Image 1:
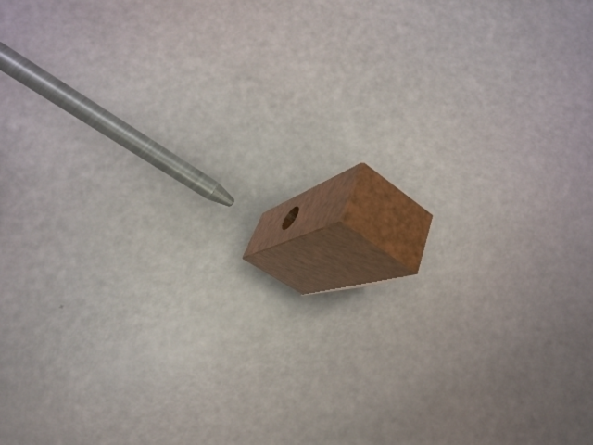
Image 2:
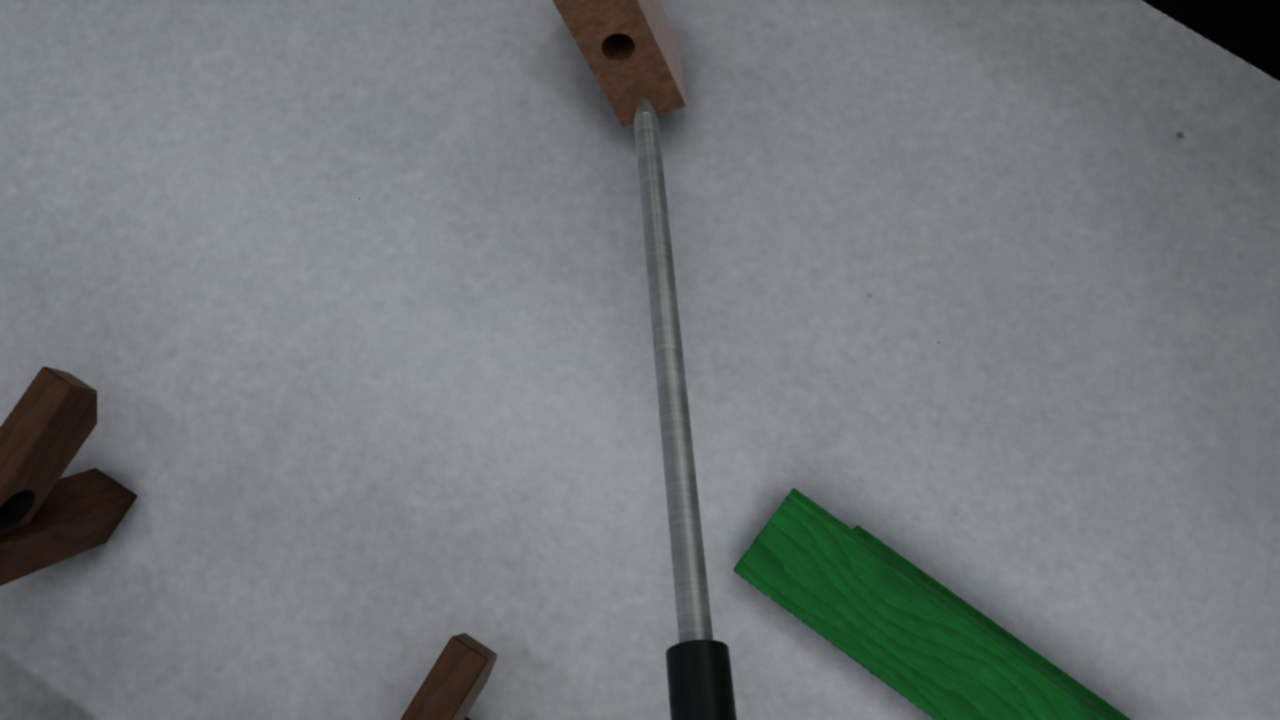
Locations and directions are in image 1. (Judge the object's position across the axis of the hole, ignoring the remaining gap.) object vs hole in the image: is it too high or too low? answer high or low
low

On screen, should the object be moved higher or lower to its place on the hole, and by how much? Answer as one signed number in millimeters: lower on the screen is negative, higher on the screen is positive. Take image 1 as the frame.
+6 mm

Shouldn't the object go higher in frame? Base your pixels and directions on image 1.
Yes

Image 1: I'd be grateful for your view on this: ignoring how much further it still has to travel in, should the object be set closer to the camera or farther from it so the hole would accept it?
closer
